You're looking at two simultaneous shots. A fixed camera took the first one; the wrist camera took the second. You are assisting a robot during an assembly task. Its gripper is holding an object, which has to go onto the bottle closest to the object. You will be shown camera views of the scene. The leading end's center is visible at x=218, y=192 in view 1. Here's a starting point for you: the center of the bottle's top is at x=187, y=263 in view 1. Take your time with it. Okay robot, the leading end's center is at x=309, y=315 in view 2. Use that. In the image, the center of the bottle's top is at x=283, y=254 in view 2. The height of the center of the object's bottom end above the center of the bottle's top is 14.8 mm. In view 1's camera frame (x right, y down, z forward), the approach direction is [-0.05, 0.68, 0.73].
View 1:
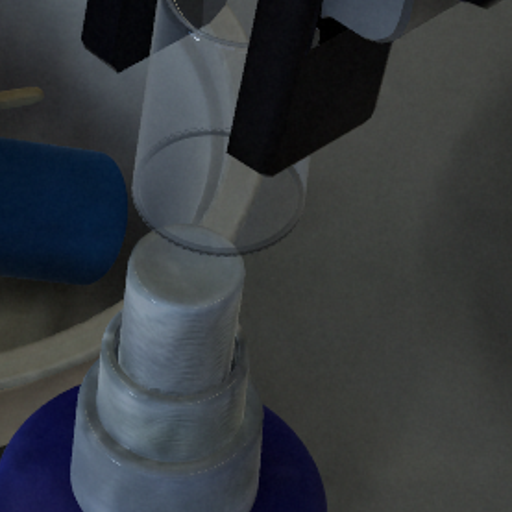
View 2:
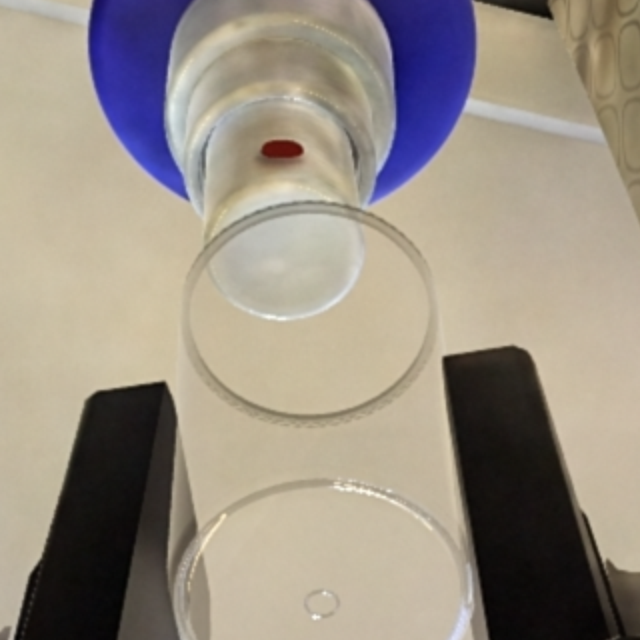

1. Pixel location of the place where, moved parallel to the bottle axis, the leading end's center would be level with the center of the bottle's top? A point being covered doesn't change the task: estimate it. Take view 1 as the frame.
x=209, y=267
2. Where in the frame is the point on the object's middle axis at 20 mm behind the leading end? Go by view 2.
x=315, y=451
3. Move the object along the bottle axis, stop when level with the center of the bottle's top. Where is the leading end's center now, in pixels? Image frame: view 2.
x=307, y=235
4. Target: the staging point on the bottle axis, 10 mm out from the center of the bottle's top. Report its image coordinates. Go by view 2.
x=283, y=307
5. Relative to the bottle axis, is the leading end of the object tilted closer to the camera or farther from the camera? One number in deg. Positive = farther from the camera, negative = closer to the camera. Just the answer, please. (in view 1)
0
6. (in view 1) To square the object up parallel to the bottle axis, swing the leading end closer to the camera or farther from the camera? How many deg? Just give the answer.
0 deg
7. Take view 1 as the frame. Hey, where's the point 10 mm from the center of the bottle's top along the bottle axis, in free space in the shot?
x=192, y=213
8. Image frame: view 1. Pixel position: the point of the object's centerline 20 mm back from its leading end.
x=232, y=85
